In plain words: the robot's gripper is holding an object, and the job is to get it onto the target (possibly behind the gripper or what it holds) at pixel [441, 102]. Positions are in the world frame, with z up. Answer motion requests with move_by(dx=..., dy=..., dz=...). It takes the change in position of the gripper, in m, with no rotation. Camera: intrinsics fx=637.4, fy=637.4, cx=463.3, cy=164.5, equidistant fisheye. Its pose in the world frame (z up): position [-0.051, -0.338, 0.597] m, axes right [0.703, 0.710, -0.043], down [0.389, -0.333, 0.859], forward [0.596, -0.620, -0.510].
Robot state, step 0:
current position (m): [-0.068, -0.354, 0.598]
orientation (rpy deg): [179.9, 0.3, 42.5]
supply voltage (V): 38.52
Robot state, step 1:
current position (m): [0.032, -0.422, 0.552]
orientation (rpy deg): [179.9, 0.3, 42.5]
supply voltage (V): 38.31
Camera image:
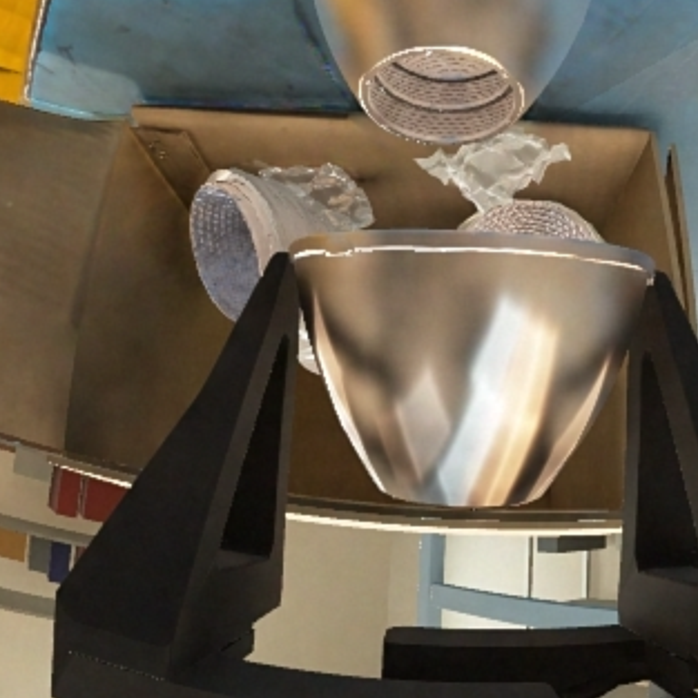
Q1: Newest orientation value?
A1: [179.9, 0.3, 42.5]

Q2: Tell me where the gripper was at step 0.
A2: [-0.068, -0.354, 0.598]

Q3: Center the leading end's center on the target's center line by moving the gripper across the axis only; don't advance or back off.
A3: move_by(dx=-0.018, dy=0.008, dz=0.000)

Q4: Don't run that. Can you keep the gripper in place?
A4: move_by(dx=0.000, dy=0.000, dz=0.000)
